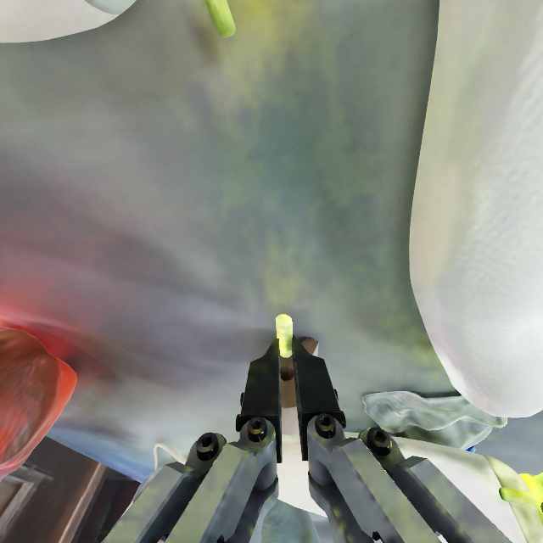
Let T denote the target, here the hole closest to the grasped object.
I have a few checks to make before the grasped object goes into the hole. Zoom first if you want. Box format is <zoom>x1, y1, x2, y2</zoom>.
<zoom>230, 320, 330, 420</zoom>
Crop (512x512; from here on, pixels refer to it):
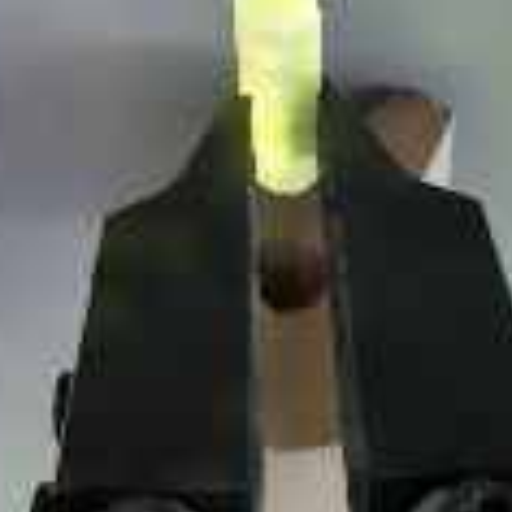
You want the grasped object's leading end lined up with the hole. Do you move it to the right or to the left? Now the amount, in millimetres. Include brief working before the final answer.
Leading end at [285, 170], hole at [287, 273]
Gap along the axis ≈ 19.0 mm
Pushed straight in, it lands at [289, 261]
Its miss has a component of 2.4 px to the right
Scale that way ≈ 8.02 px/mm
Offset = 2.4 / 8.02 = 0.3 mm
=> left, 0.3 mm
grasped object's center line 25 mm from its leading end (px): [278, 21]
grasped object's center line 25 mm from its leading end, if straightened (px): [279, 23]
